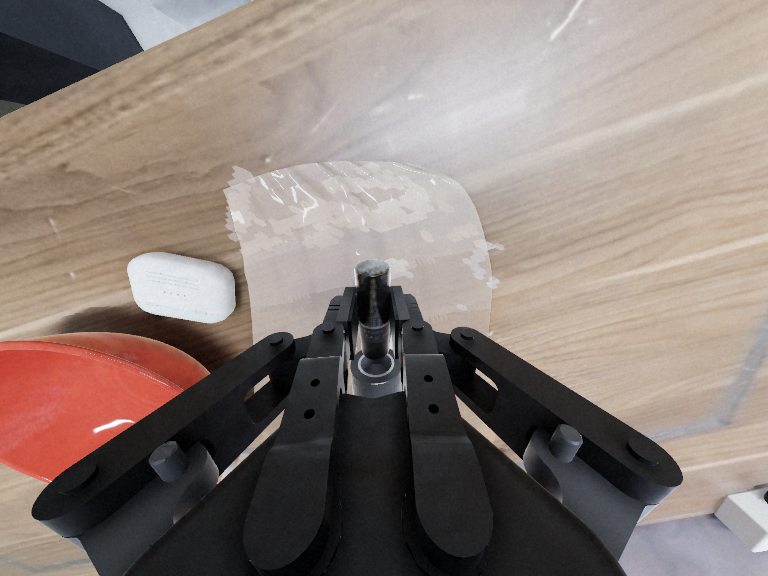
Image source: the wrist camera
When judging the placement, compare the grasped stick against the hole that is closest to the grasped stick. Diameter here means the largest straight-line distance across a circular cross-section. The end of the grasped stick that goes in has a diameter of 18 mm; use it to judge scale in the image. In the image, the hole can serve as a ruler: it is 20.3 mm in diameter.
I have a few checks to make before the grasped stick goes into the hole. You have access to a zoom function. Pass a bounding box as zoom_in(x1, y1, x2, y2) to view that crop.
zoom_in(260, 240, 420, 400)
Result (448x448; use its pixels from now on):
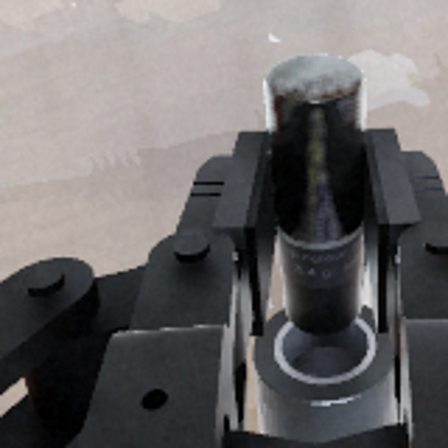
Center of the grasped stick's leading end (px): x=323, y=306
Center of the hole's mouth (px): x=325, y=344
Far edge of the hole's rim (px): x=324, y=314
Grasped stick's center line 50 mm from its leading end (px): x=316, y=128
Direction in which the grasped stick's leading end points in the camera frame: [0.00, 0.82, 0.57]
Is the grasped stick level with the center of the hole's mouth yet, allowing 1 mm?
No
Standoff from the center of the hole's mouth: 7.6 mm
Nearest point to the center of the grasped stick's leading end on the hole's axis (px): x=324, y=318
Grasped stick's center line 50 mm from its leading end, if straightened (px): x=316, y=110
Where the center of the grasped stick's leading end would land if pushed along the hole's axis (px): x=324, y=331
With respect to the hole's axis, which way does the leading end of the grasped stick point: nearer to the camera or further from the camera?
Further
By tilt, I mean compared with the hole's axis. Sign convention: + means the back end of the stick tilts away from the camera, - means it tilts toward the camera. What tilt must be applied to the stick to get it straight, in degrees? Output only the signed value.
+9
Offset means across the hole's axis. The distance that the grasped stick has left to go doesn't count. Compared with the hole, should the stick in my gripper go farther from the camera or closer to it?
It should go closer to the camera.
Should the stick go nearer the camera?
Yes
